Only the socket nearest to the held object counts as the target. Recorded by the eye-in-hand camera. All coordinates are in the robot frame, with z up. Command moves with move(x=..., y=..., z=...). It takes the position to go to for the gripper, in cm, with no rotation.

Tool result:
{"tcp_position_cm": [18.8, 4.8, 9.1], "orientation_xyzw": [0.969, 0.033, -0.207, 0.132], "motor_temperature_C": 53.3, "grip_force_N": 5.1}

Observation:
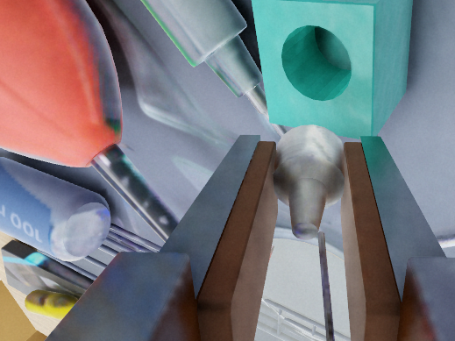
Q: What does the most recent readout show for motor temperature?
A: 53.3 C

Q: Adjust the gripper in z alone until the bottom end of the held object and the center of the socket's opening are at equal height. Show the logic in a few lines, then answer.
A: Now at [18.8, 4.8, 9.1]
Move by [0.0, 0.0, -1.9]
x: 18.8 + 0.0 = 18.8
y: 4.8 + 0.0 = 4.8
z: 9.1 - 1.9 = 7.2
=> move(x=18.8, y=4.8, z=7.2)

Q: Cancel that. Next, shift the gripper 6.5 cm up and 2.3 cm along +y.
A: move(x=18.8, y=7.1, z=15.6)
